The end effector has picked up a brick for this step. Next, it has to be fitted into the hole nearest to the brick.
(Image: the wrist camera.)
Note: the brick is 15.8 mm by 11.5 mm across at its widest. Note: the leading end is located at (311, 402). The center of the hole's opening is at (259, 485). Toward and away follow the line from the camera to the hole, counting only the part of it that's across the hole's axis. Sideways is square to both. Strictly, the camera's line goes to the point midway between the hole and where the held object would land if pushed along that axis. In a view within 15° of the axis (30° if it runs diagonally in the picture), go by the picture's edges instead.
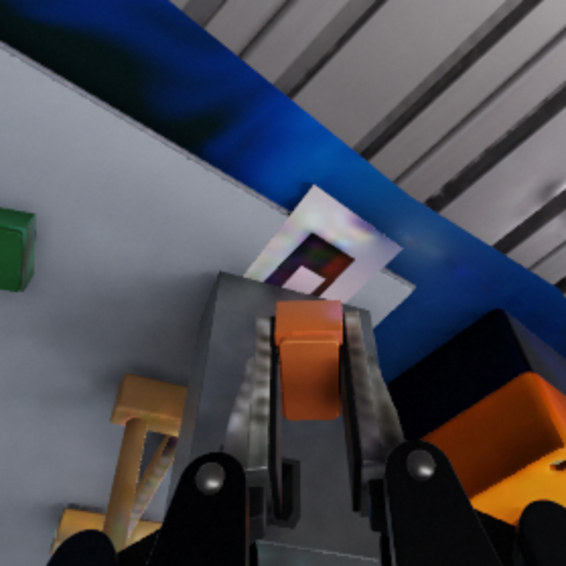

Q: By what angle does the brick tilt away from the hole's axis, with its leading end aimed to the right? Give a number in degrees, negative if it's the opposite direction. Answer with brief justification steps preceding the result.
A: Leading end at (311, 402)
30 mm back along its center line: (308, 324)
If it were straight, that would be at (357, 324)
The difference has a component of 41.4 px to the left
At about 4.27 px/mm, that's 41.4 / 4.27 = 9.7 mm
Its rear end leans asin(9.7 / 30) = 19° that way, so its leading end points to the right
Final answer: 19

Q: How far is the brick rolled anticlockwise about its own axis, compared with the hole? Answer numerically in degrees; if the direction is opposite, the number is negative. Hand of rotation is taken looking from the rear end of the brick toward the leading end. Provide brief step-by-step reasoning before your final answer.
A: Across its leading end, its midline runs from (281, 403) to (341, 402)
Matched to the hole, that would run from (281, 404) to (341, 401)
So it's rolled about 1° clockwise
Final answer: -1

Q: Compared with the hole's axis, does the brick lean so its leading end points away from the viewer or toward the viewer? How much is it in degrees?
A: 13 degrees away

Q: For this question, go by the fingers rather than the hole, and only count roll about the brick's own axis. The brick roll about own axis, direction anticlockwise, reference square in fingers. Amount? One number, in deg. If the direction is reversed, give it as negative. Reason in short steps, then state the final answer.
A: Across its leading end, its midline runs from (281, 403) to (341, 402)
Square in the fingers, that would run from (281, 404) to (341, 401)
So it's rolled about 2° clockwise
Final answer: -2

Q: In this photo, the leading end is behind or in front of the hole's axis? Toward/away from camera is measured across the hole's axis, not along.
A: Behind

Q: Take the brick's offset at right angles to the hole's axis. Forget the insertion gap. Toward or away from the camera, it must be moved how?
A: Toward the camera

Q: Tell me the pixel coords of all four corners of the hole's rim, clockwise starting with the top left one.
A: (227, 451), (293, 464), (293, 522), (221, 509)

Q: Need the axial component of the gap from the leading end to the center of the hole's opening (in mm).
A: 36.9

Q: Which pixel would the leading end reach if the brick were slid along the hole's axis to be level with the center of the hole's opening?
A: (265, 481)
